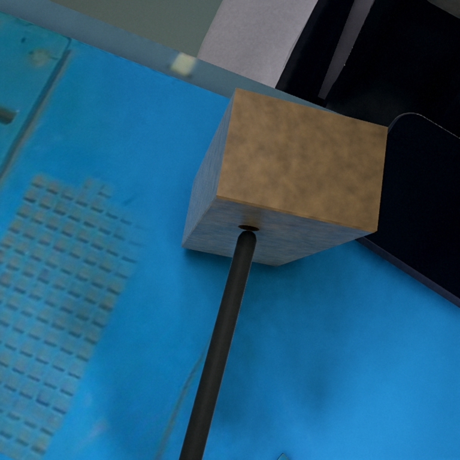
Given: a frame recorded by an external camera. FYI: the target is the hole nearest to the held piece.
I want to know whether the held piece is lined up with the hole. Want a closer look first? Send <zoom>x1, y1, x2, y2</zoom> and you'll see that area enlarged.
<zoom>180, 200, 310, 330</zoom>
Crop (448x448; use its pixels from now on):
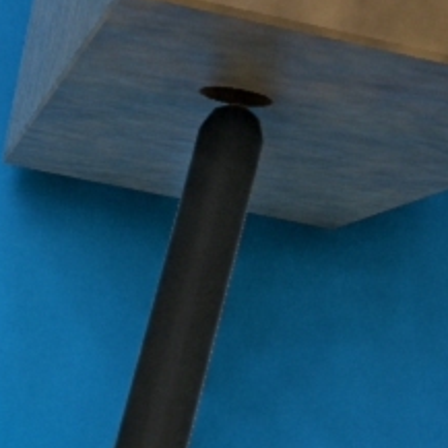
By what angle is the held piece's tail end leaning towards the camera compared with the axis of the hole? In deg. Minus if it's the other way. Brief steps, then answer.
If it were straight, the held piece would be seen about 78° from end-on
It's seen about 68° from end-on
Its tail end leans 78 - 68 = 10° towards the camera, so its leading end points away from the camera
So: 10
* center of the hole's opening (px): (235, 96)
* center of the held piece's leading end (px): (238, 107)
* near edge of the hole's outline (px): (237, 88)
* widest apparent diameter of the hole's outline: 76 px
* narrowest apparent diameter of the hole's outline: 17 px
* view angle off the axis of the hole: 77°
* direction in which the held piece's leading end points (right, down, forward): [0.25, -0.90, 0.37]
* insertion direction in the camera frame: [0.17, -0.96, 0.21]
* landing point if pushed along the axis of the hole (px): (239, 102)
